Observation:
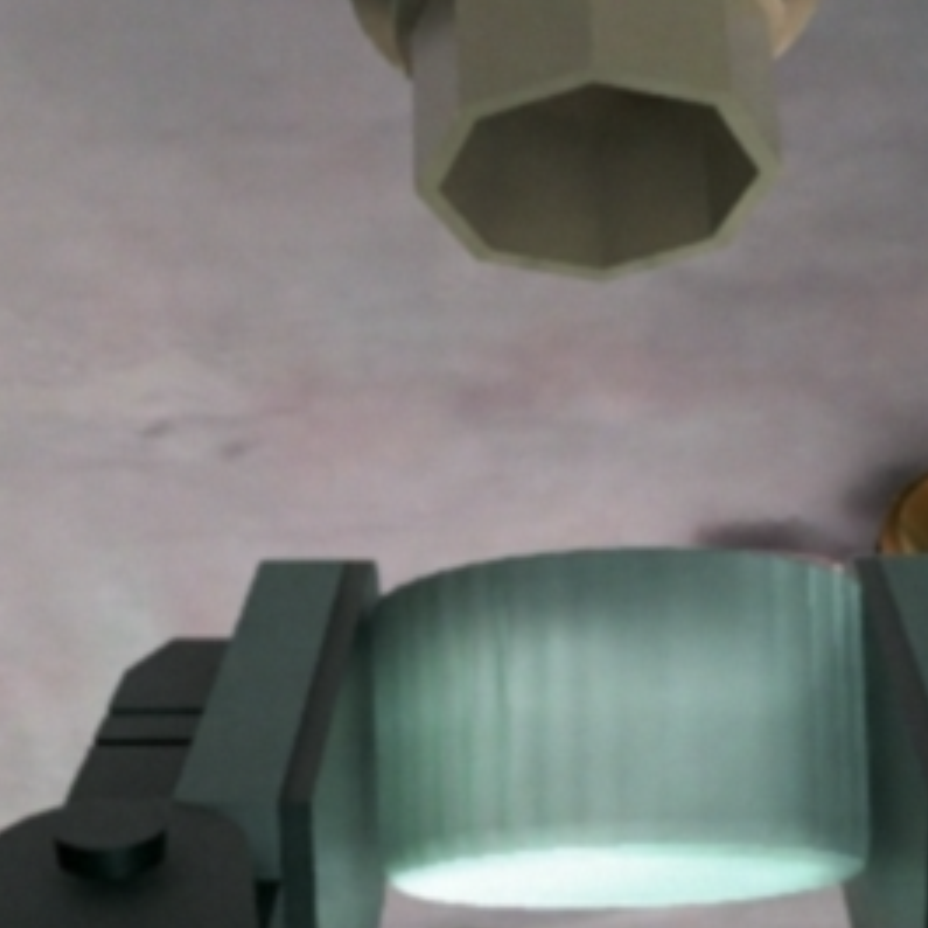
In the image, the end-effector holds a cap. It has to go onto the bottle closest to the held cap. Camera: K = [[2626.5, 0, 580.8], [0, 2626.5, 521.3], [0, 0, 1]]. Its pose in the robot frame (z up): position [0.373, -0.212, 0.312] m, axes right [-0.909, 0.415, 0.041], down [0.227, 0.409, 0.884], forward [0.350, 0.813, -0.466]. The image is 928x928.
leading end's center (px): (617, 603)
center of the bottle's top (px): (599, 181)
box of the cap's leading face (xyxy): [373, 545, 862, 653]

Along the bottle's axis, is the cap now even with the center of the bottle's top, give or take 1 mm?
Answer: no
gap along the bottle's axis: 2.99 cm
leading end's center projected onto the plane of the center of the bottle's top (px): (595, 183)
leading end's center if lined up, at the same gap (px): (622, 602)

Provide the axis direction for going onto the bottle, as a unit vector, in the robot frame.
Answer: [0.00, 0.00, -1.00]

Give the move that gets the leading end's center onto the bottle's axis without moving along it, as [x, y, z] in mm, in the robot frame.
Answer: [-0.3, -0.1, 0.0]

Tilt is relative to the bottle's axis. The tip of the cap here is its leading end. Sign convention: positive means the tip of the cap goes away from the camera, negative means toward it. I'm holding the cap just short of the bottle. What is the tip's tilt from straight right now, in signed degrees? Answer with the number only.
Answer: -13.5

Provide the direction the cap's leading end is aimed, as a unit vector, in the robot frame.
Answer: [-0.10, -0.21, -0.97]
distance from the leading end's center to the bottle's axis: 0.03 cm
